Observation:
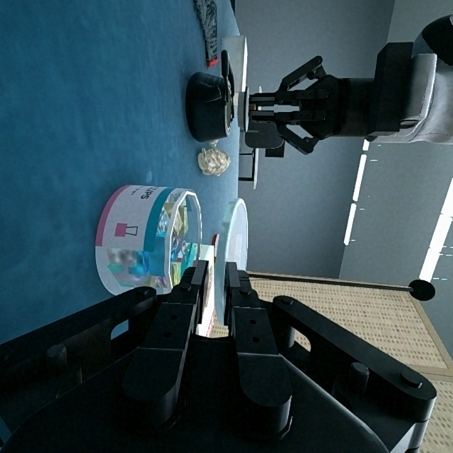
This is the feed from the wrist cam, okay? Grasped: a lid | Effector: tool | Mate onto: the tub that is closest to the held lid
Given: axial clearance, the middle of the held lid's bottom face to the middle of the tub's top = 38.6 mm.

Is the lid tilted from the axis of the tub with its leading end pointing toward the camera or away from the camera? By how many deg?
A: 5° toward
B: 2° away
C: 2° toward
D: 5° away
D
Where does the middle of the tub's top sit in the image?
[188, 246]
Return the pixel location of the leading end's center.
[231, 260]
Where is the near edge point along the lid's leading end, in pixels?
[215, 260]
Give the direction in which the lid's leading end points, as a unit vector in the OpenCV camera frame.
[-0.97, -0.06, 0.22]
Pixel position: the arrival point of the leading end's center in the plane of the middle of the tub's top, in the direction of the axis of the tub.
[186, 256]
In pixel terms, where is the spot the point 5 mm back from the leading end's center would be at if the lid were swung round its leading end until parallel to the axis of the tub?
[237, 260]
